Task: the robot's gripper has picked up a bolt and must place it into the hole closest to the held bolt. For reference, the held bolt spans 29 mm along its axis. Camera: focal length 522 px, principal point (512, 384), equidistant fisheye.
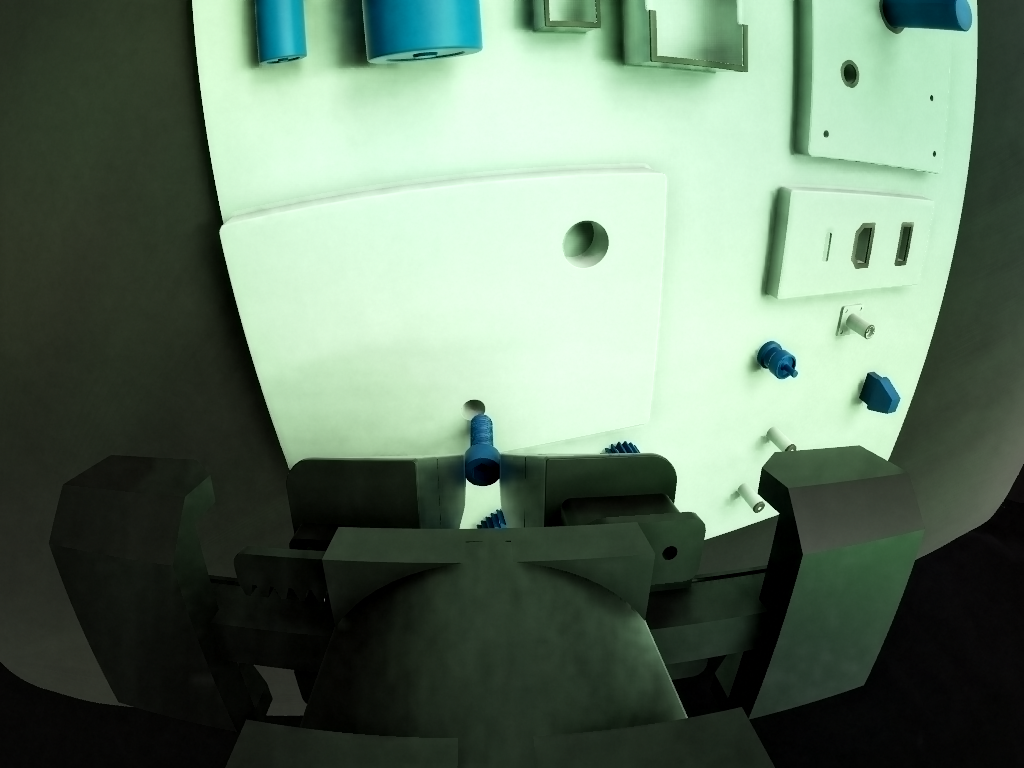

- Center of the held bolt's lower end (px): (481, 423)
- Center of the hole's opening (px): (473, 410)
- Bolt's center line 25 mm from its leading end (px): (482, 465)
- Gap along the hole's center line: 3 mm
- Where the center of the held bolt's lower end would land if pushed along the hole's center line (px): (480, 419)
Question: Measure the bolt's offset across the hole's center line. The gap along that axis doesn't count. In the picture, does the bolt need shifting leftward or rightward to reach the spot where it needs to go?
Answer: It needs shifting leftward.
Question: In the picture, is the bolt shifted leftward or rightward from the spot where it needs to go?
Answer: It's shifted rightward.
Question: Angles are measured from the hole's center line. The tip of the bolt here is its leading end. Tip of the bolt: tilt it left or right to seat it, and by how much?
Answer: Left by 10°
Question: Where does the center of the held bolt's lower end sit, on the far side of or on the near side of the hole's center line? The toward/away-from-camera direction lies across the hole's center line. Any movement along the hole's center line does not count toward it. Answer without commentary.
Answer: Far side
